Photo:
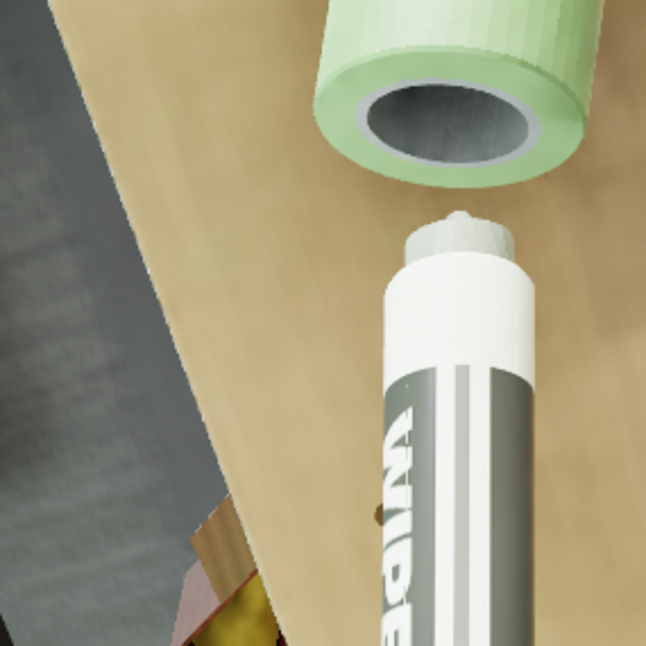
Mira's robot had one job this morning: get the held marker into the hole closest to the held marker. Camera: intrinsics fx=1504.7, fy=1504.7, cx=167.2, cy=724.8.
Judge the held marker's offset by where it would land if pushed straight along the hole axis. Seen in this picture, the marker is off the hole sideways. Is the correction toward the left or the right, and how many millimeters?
Toward the left, 3 mm

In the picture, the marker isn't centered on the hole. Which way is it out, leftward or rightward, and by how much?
Rightward, 3 mm

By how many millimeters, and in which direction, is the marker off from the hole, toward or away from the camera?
5 mm toward the camera

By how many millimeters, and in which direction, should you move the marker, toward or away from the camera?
5 mm away from the camera

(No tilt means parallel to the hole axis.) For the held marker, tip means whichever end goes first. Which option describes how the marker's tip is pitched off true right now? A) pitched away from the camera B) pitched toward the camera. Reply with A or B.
A

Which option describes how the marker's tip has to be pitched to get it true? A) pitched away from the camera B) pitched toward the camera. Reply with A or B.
B

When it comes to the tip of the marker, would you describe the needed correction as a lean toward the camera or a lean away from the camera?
Toward

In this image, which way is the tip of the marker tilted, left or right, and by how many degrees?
Left, 7 degrees

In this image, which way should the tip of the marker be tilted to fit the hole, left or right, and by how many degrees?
Right, 7 degrees

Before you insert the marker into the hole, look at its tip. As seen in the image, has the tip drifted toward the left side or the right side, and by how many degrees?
The left side, 7 degrees
